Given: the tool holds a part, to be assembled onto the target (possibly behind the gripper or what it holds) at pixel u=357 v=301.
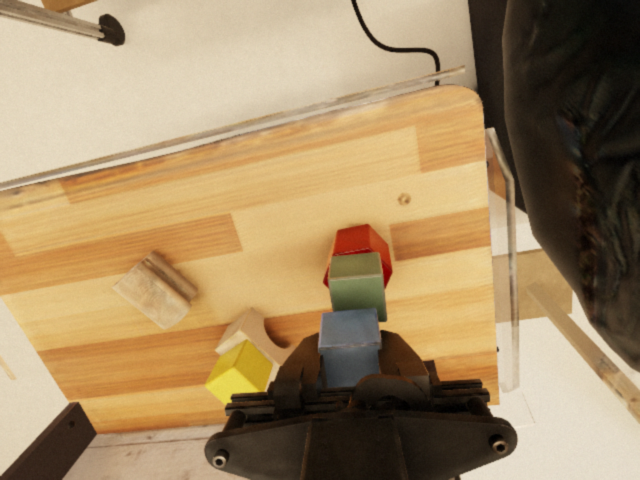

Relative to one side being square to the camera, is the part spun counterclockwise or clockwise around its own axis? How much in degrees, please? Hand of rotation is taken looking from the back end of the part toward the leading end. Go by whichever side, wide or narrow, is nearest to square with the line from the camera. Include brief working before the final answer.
Across its leading end, its midline runs from x=323, y=334 to x=377, y=329
Square to the camera, that would run from x=324, y=335 to x=377, y=328
So it's rolled about 2° clockwise
So: 2° clockwise

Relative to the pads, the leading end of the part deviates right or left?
Left

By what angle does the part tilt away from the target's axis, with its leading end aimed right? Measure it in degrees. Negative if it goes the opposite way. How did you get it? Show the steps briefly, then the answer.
Leading end at x=350, y=331
20 mm back along its center line: x=354, y=357
If it were straight, that would be at x=350, y=357
The difference has a component of 3.8 px right
At about 2.06 px/mm, that's 3.8 / 2.06 = 1.8 mm
Its back end leans asin(1.8 / 20) = 5° that way, so its leading end points left
So: -5

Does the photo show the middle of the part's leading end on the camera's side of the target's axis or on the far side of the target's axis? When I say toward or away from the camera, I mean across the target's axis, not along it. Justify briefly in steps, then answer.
Leading end at x=350, y=331, target at x=357, y=301
Gap along the axis ≈ 2.8 mm
Pushed straight on, it lands at x=350, y=328
Its miss has a component of 27.7 px away from the camera
Scale that way ≈ 1.56 px/mm
Offset = 27.7 / 1.56 = 17.8 mm
So: Far side
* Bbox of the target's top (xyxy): [327, 274, 387, 326]
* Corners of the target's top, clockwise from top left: x=327, y=278, x=383, y=274, x=387, y=323, x=333, y=326
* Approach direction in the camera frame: [0.09, -0.37, 0.92]
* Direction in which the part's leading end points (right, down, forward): [0.00, -0.36, 0.93]
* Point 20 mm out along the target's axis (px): x=358, y=323
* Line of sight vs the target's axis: 32°
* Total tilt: 5°
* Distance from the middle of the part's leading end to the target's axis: 18.1 mm
